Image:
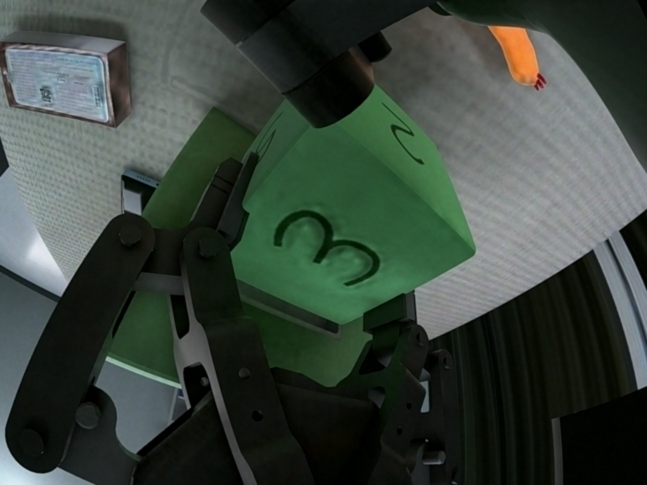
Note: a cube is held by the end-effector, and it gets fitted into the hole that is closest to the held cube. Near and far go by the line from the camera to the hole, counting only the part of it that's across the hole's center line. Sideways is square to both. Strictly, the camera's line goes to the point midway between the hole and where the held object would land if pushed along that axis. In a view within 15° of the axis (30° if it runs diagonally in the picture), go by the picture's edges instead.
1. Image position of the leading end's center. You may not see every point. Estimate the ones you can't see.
[288, 237]
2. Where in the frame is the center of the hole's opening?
[291, 250]
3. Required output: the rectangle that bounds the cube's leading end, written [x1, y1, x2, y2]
[201, 156, 342, 326]
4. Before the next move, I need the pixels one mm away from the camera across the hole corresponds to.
1.3
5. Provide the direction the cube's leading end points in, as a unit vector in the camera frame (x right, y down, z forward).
[-0.66, 0.46, 0.60]
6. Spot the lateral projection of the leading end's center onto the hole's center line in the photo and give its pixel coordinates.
[306, 240]
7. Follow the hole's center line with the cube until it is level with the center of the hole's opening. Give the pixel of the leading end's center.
[274, 247]
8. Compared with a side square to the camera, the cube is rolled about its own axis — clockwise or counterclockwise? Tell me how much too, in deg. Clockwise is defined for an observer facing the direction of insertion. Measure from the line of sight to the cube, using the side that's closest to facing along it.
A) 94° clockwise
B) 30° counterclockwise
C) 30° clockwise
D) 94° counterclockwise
B
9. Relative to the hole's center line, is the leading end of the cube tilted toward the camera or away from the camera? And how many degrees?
1° toward
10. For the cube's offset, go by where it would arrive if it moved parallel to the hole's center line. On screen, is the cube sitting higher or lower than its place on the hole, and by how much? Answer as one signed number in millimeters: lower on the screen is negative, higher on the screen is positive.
+6.3 mm
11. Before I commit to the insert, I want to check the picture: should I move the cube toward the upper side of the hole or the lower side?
Move it toward the lower side in the picture.
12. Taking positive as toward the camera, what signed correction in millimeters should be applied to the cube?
-8.7 mm
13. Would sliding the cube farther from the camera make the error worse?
No
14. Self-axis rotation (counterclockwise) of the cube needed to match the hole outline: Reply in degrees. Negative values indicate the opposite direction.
0
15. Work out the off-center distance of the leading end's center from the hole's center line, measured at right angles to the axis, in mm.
10.8
